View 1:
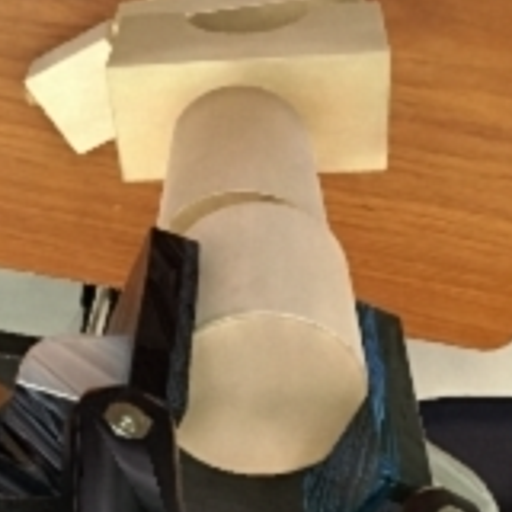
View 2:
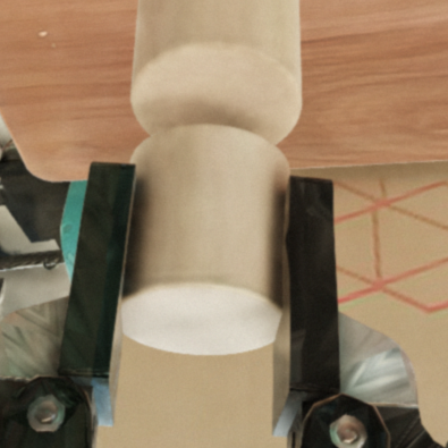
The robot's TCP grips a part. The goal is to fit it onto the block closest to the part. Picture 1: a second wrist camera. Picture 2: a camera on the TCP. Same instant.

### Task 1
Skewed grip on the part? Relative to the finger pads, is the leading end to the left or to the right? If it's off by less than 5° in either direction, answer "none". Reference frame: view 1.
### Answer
none
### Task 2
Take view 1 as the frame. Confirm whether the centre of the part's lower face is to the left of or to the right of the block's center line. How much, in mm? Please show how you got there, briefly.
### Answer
Leading end at [257, 278], block at [243, 268]
Gap along the axis ≈ 9.7 mm
Pushed straight on, it lands at [258, 243]
Its miss has a component of 14.5 px to the right
Scale that way ≈ 5.91 px/mm
Offset = 14.5 / 5.91 = 2.5 mm
So: 2.5 mm right
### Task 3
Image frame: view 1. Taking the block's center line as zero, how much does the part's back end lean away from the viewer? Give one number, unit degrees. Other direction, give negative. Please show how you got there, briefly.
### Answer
Leading end at [257, 278]
30 mm back along its center line: [261, 401]
If it were straight, that would be at [252, 414]
The difference has a component of 13.4 px toward the viewer
At about 5.23 px/mm, that's 13.4 / 5.23 = 2.6 mm
Its back end leans asin(2.6 / 30) = 5° that way, so its leading end points away from the viewer
So: -5
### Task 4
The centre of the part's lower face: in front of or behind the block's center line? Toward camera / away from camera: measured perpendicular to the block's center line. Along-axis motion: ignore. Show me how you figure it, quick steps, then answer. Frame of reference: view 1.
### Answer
View 1: leading end at [257, 278], block at [243, 268]
View 2: leading end at [210, 168], block at [216, 106]
Let g be the gap along the axis, d the offset away from view 1's camera, and s the offset to the right in view 1
s ≈ 2.5 mm
In view 1 it looks 1.4 mm out along the axis: 0.61 g + 0.79 d - 0.01 s = 1.4
In view 2 it looks 11.3 mm out along the axis: 0.74 g - 0.63 d + 0.23 s = 11.3
Solving: g = 9.7 mm, d = -5.7 mm
So: in front
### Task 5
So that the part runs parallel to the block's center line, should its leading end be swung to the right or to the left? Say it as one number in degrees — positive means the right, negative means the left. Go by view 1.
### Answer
2
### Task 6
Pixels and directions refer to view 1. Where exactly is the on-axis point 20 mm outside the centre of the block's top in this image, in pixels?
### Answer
[238, 347]
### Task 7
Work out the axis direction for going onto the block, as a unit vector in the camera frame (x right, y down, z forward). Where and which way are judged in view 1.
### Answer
[0.04, -0.62, 0.79]
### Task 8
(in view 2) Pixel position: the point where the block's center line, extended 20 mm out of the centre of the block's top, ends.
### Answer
[210, 194]
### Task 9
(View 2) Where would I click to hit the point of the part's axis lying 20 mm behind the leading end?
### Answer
[203, 268]
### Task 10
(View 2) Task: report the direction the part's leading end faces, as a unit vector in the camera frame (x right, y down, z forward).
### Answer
[0.04, -0.83, 0.56]
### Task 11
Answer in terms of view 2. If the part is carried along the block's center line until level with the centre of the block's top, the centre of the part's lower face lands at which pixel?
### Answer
[212, 128]
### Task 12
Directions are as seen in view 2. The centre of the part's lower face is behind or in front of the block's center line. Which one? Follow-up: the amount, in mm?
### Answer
6.1 mm behind
